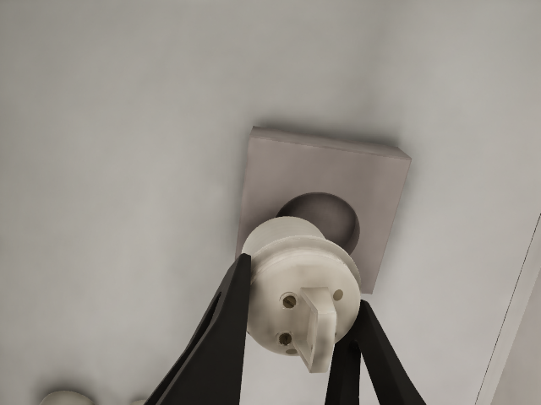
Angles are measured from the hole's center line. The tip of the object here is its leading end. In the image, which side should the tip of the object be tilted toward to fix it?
Right

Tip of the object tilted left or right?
Left

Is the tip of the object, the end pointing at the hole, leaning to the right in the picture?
No

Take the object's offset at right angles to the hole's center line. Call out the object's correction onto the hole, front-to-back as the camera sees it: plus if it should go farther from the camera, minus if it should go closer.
-6.2 mm

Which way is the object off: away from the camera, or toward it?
away

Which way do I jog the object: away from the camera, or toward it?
toward

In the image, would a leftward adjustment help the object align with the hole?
No

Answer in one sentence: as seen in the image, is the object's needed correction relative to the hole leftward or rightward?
Its needed correction is rightward.
